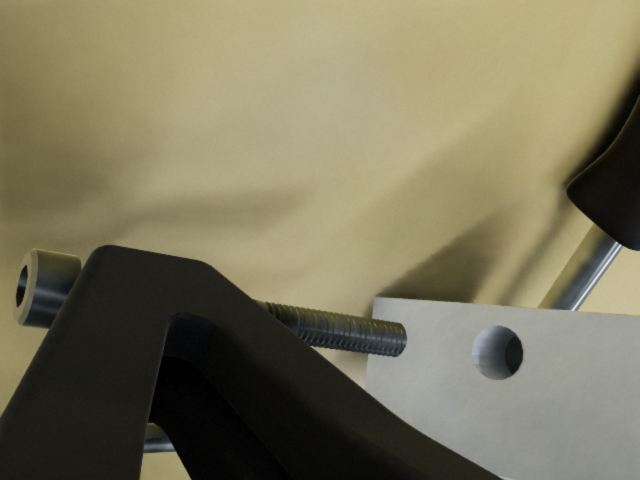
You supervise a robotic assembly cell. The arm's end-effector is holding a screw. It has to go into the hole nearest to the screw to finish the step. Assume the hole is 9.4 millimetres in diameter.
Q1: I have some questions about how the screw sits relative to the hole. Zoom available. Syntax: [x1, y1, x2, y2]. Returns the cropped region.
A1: [250, 110, 620, 480]
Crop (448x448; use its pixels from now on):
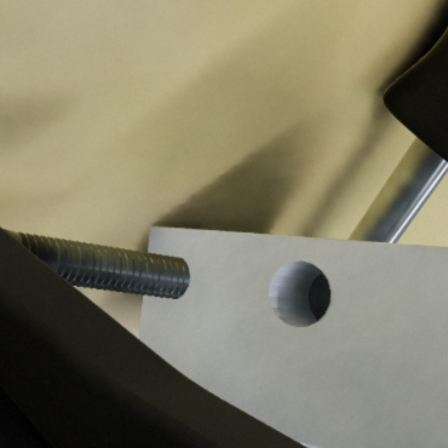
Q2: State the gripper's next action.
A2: Swing the screw's tail end 19.1° toward the viewer, pivoting on its leading end. Shift the screw 2.1 mm toward the viewer. Then slide it straight in.
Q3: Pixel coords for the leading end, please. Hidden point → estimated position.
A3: [179, 278]
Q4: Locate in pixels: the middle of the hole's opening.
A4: [299, 293]
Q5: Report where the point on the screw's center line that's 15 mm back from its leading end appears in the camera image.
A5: [73, 263]
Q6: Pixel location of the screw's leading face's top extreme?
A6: [181, 257]
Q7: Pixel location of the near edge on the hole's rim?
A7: [330, 297]
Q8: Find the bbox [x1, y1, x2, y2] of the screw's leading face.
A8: [166, 257, 193, 299]
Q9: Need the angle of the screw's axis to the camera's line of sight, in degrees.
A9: 51.0°
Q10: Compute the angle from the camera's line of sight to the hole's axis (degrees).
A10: 24.5°
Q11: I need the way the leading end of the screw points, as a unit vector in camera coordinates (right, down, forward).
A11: [0.83, 0.18, 0.53]
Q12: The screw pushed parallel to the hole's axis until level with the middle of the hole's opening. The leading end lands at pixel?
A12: [285, 291]
